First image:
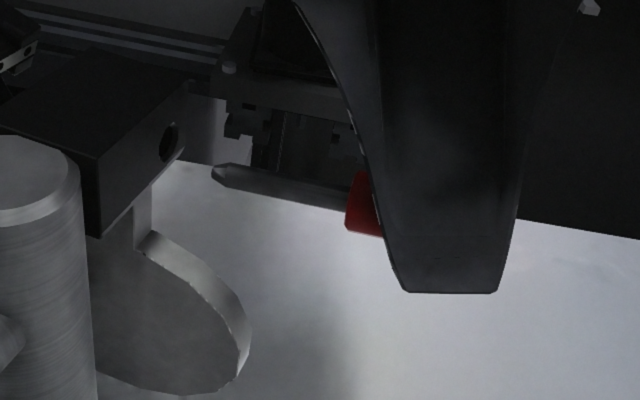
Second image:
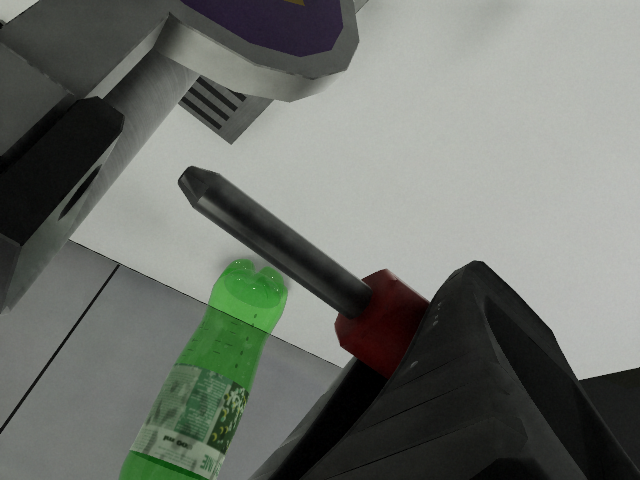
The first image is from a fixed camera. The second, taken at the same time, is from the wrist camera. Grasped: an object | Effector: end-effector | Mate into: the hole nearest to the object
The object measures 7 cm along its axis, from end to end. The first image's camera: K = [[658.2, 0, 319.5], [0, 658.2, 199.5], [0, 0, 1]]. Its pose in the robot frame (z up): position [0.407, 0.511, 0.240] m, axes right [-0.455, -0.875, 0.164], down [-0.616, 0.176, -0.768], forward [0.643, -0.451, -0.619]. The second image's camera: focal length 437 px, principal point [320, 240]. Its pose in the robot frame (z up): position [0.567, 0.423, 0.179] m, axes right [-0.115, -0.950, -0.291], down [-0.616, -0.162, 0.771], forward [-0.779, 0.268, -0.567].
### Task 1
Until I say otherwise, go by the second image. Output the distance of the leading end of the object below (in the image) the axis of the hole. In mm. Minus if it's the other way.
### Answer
-10
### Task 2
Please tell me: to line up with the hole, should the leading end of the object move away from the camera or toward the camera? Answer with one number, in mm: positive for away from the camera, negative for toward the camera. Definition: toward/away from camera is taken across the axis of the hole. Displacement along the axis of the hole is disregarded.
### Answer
0
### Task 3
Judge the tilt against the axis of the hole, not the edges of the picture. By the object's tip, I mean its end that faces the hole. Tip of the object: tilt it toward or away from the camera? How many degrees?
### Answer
Toward, 7°
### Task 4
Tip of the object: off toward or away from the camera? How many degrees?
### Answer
Away, 7°
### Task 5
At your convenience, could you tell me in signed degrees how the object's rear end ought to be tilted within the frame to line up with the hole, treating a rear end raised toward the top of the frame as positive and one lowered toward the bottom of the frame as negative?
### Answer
+2°
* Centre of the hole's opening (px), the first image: [167, 142]
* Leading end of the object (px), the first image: [212, 171]
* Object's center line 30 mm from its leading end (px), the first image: [333, 197]
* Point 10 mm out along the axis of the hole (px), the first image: [207, 155]
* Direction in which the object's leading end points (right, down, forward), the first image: [-0.97, -0.20, 0.13]
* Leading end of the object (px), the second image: [183, 173]
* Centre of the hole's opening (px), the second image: [77, 190]
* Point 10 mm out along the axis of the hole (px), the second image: [144, 232]
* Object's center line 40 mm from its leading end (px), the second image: [386, 322]
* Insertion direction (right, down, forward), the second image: [-0.75, -0.55, -0.37]
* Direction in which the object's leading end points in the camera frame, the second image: [-0.77, -0.58, -0.26]
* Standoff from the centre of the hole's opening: 9 mm
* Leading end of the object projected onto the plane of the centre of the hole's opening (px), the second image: [122, 130]
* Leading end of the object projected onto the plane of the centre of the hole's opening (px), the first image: [177, 159]
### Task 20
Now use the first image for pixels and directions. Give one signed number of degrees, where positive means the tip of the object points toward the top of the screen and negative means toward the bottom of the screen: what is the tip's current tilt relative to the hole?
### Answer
-7
